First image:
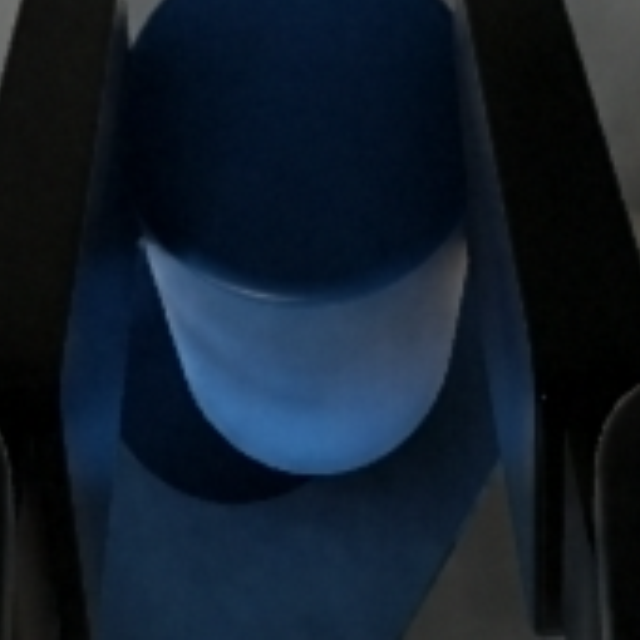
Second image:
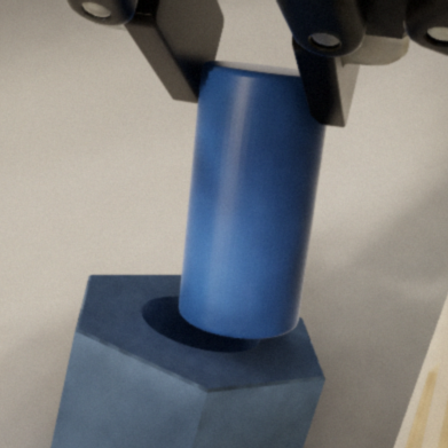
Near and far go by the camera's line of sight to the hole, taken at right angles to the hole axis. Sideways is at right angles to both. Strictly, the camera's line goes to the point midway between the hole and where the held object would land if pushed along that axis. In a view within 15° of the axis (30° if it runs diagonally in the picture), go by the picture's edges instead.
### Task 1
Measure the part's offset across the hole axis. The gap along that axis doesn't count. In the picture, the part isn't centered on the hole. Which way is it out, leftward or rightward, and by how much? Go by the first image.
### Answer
Rightward, 7 mm

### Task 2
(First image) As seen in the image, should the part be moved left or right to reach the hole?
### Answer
Left

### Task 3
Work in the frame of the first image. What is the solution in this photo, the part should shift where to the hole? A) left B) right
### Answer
A

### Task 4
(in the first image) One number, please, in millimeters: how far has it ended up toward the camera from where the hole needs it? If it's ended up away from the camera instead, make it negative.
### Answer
-4 mm

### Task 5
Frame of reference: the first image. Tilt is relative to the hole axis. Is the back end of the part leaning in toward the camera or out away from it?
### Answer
toward

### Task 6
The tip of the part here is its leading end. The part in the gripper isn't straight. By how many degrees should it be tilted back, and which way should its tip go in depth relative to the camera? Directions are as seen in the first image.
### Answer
4°, tip toward the camera

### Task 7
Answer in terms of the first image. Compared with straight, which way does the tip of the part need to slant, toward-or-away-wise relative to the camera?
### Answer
Toward the camera

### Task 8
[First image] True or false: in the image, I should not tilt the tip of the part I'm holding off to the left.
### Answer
False

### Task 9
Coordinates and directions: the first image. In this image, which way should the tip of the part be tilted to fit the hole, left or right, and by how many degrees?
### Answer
Left, 7 degrees

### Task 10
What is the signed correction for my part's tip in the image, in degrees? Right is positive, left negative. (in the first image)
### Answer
-7°
